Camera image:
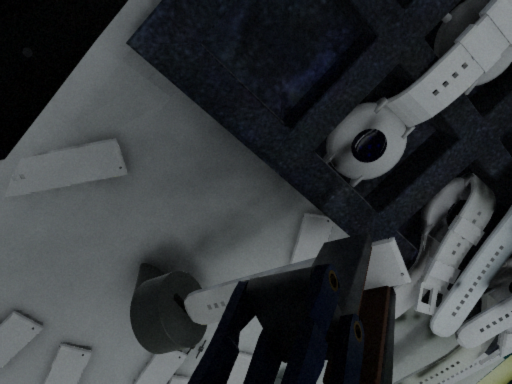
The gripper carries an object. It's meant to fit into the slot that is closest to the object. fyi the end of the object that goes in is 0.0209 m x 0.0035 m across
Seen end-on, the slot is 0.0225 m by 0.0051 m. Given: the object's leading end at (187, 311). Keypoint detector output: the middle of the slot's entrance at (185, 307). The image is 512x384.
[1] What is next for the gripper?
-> Twist the object 20 degrees counterclockwise, as seen from its tail end. Move the object 2.2 mm up in the image and 4.9 mm farther from the camera. Then guide it straight in.
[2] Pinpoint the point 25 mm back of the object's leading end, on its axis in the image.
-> (223, 302)
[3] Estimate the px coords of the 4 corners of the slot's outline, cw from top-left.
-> (175, 291), (197, 315), (195, 323), (172, 298)
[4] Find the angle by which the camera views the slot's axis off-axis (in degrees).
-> 51
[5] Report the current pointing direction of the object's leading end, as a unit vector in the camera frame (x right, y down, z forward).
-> [-0.85, 0.32, 0.42]
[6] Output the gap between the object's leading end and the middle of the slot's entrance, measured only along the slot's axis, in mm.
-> 4.6
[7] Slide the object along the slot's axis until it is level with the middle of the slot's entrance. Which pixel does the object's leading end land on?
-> (181, 312)
